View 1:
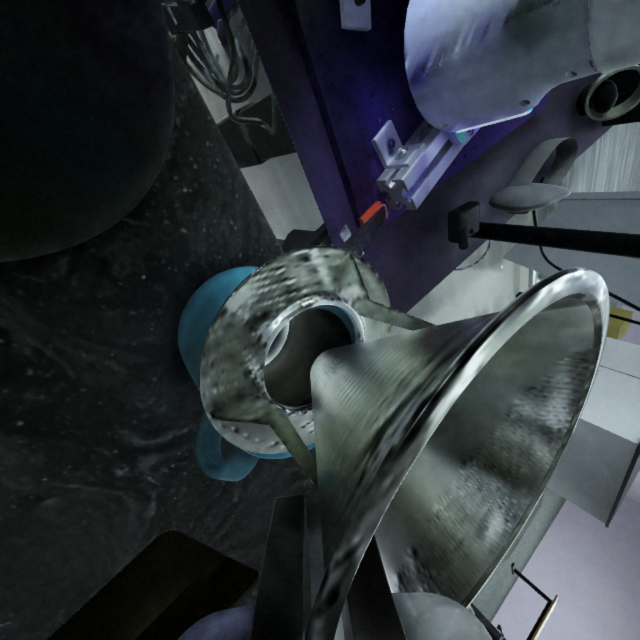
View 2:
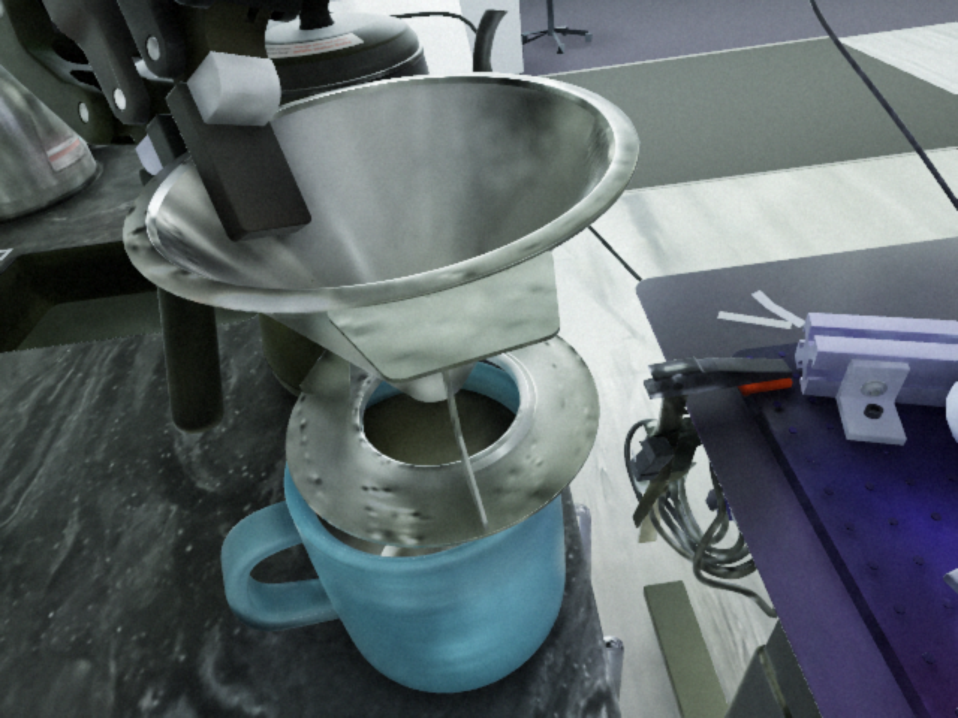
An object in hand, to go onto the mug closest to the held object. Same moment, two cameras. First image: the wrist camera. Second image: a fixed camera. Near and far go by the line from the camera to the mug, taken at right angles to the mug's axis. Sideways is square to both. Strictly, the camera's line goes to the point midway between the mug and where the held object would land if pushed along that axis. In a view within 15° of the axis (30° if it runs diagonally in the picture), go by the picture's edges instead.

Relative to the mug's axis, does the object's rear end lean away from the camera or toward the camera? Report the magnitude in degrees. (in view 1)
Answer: away, 1°

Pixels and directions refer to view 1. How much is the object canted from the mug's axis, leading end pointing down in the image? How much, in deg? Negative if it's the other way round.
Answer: -1

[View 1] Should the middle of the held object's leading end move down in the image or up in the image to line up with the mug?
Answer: down

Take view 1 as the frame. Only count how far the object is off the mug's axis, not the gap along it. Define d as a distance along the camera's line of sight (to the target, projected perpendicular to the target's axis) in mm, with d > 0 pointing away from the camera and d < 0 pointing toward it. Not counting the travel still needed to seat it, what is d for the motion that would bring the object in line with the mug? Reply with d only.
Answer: 10

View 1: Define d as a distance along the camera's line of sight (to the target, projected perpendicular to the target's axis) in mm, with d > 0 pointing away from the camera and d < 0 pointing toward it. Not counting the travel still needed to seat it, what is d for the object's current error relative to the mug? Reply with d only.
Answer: -10
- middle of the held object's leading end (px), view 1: [312, 356]
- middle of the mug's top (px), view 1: [309, 383]
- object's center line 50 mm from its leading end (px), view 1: [397, 420]
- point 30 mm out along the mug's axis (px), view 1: [350, 418]
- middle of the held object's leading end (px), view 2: [441, 407]
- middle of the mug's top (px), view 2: [418, 444]
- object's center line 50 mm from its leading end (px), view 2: [410, 275]
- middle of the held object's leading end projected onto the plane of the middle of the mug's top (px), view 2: [442, 411]
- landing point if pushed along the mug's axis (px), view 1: [310, 355]
